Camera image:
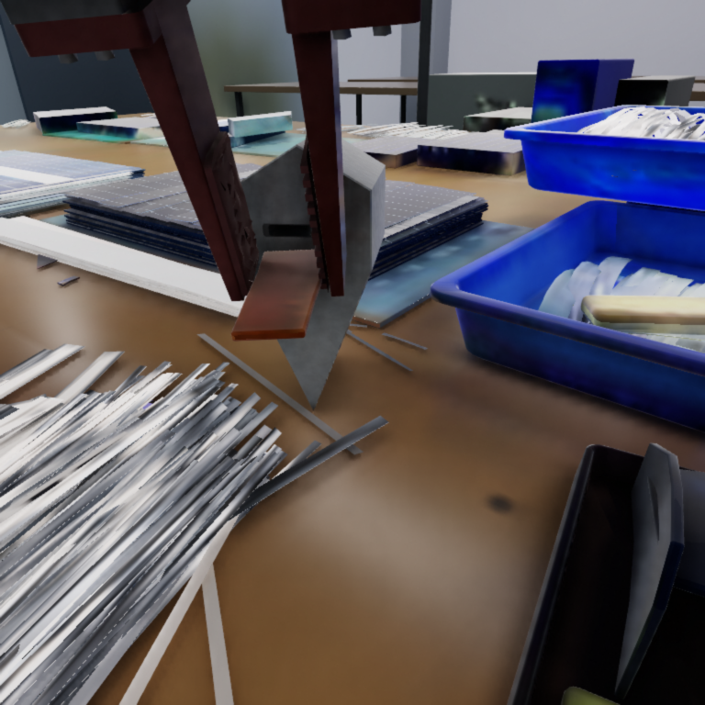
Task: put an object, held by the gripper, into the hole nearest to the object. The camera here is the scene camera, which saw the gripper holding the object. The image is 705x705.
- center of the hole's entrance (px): (301, 230)
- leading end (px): (296, 253)
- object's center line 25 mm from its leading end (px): (287, 278)
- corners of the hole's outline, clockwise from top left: (268, 224), (335, 225), (335, 237), (269, 235)
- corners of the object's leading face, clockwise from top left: (263, 251), (328, 248), (329, 255), (264, 257)
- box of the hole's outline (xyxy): [268, 224, 335, 237]
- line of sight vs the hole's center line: 21°
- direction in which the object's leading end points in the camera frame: [0.02, -0.48, 0.88]
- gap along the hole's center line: 6.7 mm
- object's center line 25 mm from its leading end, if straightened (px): (277, 277)
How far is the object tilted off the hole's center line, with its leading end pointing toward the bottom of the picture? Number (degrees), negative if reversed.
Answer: 0
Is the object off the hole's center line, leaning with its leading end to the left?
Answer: yes
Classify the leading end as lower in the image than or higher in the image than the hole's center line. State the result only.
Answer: lower
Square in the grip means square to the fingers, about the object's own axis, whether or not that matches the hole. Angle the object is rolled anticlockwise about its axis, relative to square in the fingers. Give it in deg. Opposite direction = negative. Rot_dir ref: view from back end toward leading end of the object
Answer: -1
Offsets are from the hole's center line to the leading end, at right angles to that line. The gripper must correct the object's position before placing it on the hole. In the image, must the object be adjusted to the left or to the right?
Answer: To the right
